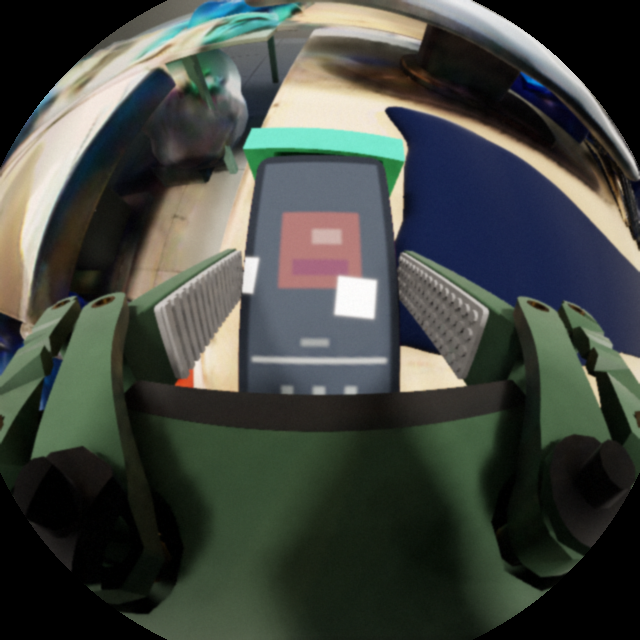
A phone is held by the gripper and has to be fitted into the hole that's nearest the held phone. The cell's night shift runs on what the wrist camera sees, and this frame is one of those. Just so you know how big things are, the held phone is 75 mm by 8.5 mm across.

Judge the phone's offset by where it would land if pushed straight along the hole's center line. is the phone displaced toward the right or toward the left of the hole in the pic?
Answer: toward the left
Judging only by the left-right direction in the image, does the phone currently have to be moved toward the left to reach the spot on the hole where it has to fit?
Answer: No
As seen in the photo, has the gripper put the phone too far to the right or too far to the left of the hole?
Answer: It has put it too far to the left.
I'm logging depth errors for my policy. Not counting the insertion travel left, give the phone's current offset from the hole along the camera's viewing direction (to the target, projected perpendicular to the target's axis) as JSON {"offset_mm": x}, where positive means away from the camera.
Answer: {"offset_mm": -25.0}
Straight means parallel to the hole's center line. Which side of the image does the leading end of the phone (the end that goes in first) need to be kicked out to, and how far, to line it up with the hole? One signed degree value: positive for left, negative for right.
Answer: -6.0°
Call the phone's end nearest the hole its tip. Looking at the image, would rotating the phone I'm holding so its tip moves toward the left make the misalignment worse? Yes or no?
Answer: Yes
